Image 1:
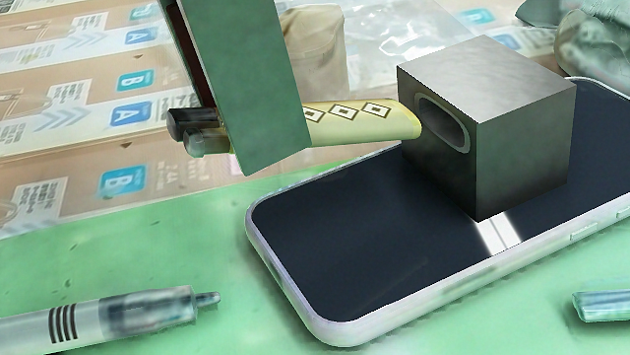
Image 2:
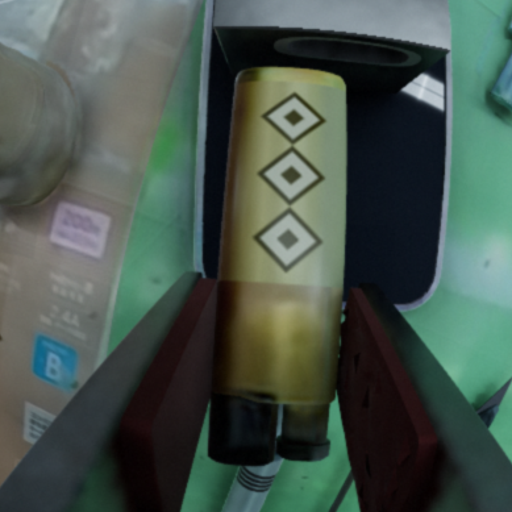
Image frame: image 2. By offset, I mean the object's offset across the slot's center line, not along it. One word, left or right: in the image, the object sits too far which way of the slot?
left

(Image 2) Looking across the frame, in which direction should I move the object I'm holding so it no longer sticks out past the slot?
To the right.

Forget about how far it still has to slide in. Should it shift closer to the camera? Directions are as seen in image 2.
Yes

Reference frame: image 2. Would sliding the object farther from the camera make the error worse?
Yes

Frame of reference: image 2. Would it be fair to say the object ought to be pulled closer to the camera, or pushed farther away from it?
pulled

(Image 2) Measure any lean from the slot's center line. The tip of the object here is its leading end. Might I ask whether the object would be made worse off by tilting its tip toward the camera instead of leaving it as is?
No

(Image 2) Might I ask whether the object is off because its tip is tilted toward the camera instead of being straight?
No
